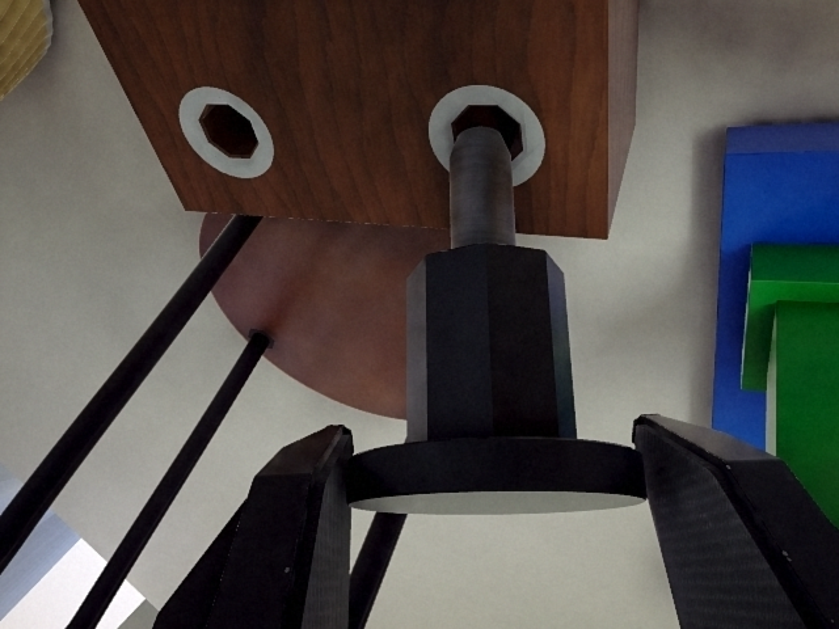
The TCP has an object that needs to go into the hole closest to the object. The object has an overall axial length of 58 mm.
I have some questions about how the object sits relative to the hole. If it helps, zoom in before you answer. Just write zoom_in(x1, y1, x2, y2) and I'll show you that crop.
zoom_in(290, 0, 670, 380)
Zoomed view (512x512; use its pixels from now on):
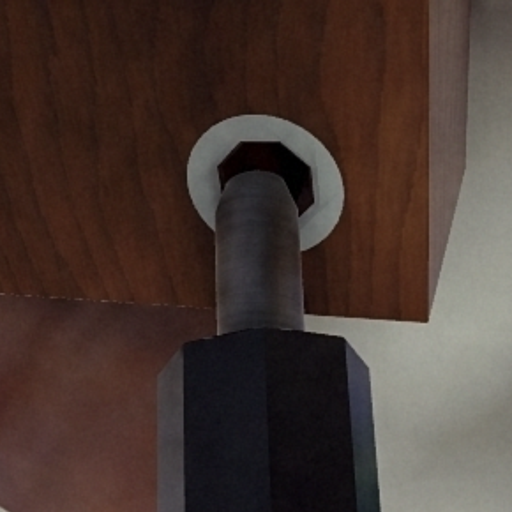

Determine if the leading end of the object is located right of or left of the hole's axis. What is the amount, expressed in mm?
left, 1.1 mm

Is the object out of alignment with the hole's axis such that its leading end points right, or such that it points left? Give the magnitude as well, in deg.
left, 24°

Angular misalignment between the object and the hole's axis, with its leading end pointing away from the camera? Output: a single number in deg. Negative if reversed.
-17

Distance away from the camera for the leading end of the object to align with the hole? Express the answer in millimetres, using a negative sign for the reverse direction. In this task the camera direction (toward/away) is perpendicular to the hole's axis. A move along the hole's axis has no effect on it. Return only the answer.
1.6

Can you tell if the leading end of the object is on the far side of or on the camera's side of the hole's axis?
camera's side

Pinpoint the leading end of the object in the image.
x=255, y=186

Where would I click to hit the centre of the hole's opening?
x=263, y=188

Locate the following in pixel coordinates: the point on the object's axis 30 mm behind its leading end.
x=264, y=419

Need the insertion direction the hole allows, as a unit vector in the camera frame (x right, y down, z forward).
[0.32, -0.71, 0.63]

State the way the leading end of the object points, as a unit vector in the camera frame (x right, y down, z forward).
[-0.01, -0.94, 0.33]

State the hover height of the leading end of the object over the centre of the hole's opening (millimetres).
2.4 mm

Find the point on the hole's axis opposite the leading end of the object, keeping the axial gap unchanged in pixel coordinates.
x=258, y=199

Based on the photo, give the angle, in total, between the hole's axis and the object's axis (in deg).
29°
